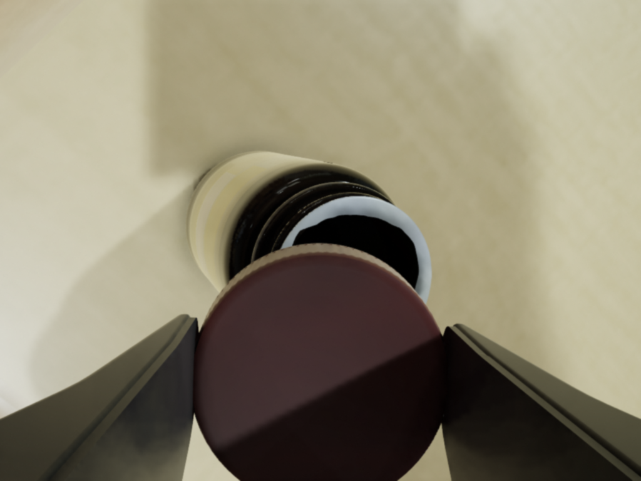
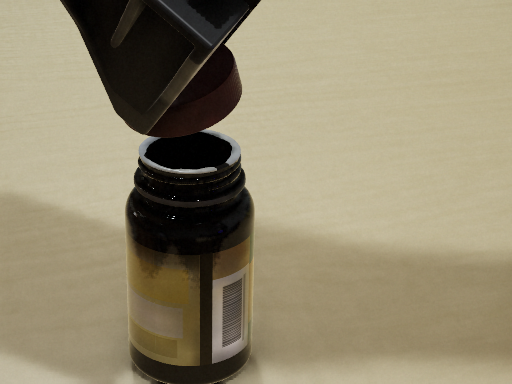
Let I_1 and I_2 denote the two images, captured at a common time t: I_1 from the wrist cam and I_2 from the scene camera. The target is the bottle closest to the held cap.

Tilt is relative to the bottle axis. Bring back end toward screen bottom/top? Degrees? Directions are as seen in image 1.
Toward screen bottom, 4.6°
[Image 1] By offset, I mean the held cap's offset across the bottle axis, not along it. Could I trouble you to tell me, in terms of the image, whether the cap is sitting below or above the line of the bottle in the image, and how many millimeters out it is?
Below, 6.7 mm
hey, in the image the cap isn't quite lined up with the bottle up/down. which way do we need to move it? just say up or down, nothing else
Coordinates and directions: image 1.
up
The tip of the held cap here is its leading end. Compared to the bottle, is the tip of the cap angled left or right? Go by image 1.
Right.
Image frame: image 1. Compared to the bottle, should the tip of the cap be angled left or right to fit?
Left.
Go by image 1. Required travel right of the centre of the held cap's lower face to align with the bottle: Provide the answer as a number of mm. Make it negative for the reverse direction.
17.6
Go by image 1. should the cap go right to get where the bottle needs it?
yes
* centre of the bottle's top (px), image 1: [355, 281]
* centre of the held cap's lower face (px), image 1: [318, 363]
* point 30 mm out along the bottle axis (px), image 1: [420, 319]
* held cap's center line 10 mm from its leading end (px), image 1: [320, 380]
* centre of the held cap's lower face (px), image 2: [181, 98]
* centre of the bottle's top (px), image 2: [189, 149]
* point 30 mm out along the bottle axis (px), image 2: [189, 69]
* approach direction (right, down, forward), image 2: [-0.02, 0.88, 0.47]
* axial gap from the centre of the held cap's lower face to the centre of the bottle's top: 27.3 mm
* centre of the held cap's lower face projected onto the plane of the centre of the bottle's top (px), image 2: [182, 173]
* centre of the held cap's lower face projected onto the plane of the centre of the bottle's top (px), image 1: [275, 319]
